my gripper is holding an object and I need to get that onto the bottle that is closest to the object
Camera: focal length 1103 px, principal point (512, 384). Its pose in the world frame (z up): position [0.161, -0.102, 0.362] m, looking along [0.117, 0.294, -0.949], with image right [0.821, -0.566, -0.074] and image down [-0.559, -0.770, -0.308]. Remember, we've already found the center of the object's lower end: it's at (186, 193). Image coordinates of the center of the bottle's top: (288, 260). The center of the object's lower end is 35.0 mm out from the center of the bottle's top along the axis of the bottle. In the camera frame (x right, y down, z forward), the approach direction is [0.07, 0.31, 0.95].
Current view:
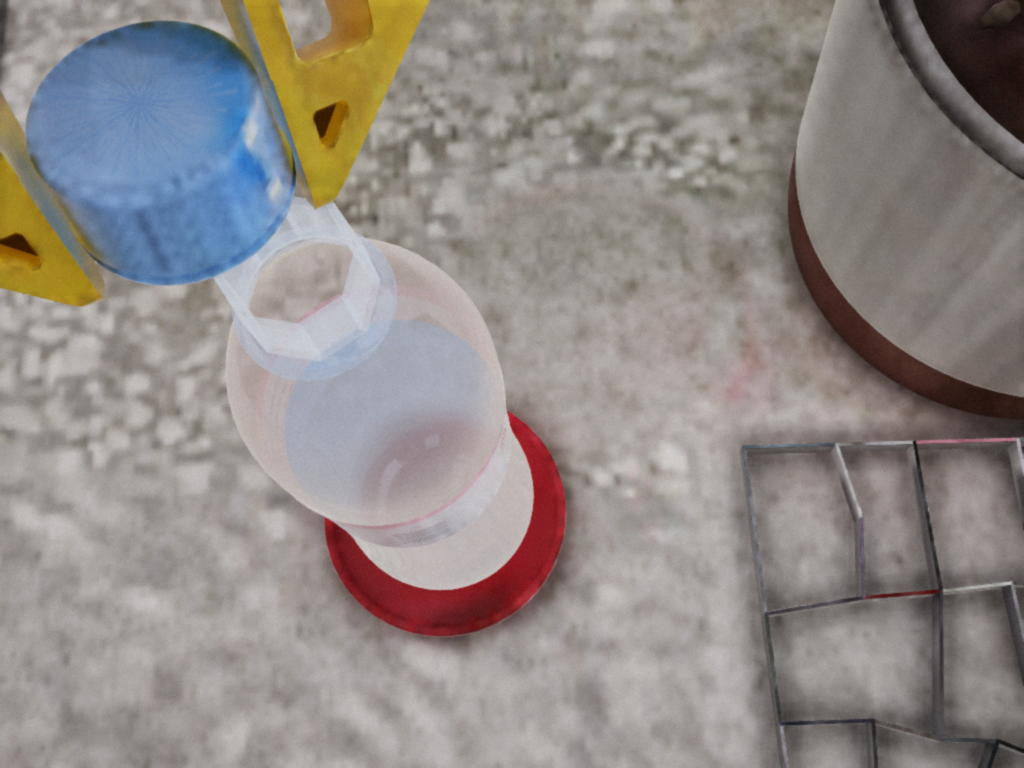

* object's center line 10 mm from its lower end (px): (163, 148)
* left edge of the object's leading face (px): (77, 196)
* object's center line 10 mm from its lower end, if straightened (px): (160, 158)
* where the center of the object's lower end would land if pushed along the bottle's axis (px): (257, 288)
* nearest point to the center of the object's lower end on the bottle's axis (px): (223, 160)
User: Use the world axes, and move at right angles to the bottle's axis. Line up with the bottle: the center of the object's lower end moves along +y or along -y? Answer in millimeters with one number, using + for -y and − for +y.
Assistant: -1
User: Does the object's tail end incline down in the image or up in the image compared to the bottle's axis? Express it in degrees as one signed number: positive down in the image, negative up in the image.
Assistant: -9
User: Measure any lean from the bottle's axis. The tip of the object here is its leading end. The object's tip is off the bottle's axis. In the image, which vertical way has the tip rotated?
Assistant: Down
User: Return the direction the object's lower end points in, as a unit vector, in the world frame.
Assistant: [-0.11, -0.12, -0.99]
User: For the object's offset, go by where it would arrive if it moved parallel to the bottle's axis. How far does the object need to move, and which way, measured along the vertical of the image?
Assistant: 5 mm toward the top
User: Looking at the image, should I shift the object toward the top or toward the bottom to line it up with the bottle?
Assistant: Shift it toward the top of the image.
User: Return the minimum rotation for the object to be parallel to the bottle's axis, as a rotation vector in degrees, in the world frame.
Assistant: [7, -6, 0]
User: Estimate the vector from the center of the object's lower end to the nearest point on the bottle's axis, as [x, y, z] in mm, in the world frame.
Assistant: [7.0, 1.3, 0.0]
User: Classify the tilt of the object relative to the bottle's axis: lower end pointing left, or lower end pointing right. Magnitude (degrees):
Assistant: 1° left
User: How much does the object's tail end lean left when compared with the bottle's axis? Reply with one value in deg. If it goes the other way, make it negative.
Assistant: -1
